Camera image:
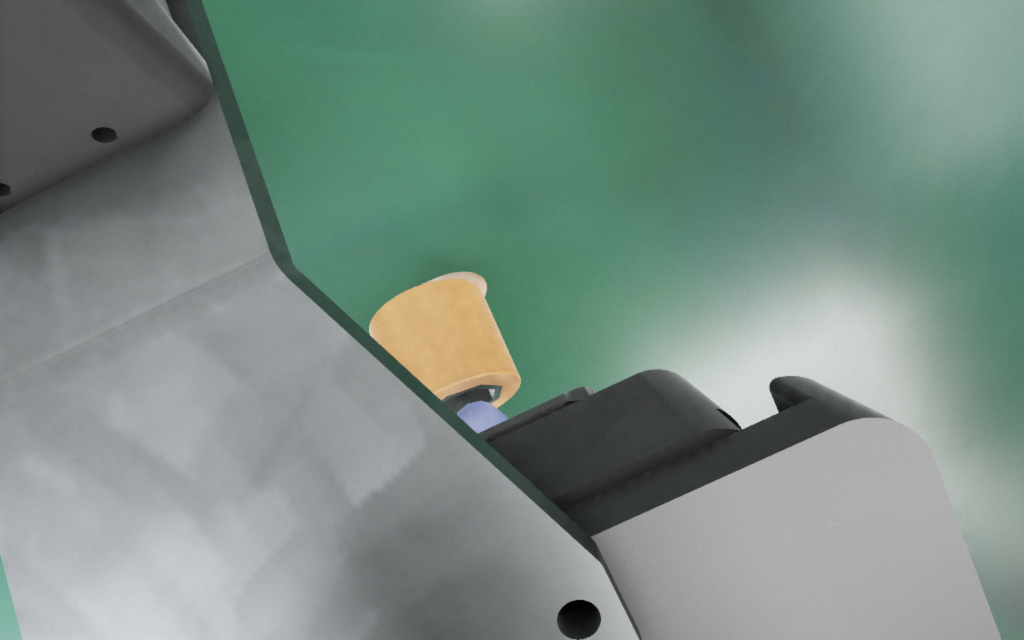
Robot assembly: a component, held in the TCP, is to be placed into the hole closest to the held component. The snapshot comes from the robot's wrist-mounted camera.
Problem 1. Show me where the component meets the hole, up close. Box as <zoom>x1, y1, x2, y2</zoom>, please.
<zoom>380, 340, 520, 480</zoom>
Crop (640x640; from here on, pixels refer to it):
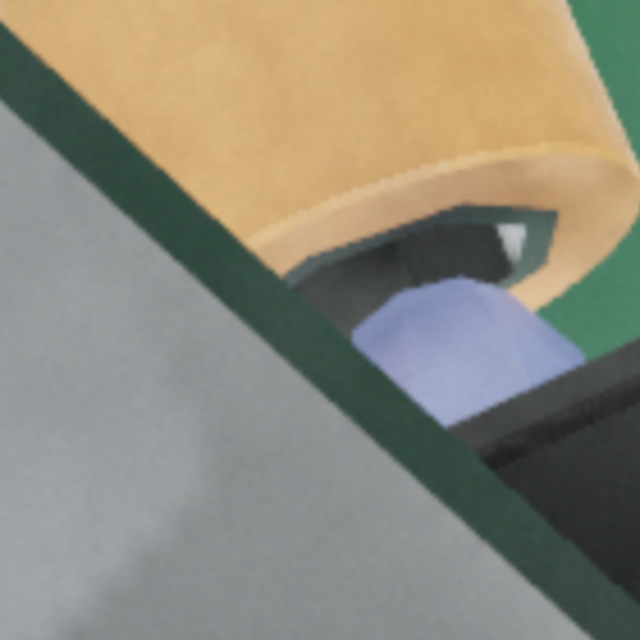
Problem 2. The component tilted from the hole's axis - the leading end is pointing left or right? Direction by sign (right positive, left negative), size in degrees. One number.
3
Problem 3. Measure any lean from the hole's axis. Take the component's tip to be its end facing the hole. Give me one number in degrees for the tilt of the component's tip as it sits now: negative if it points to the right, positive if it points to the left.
-3°
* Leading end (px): (431, 327)
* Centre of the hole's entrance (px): (379, 299)
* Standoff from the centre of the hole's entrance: 3 mm
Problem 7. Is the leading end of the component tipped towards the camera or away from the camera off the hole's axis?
Away
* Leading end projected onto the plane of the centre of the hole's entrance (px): (411, 276)
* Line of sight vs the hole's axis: 72 deg
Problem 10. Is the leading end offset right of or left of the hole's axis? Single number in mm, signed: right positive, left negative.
2
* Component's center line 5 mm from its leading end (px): (454, 397)
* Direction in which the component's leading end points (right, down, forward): [-0.31, -0.72, 0.61]
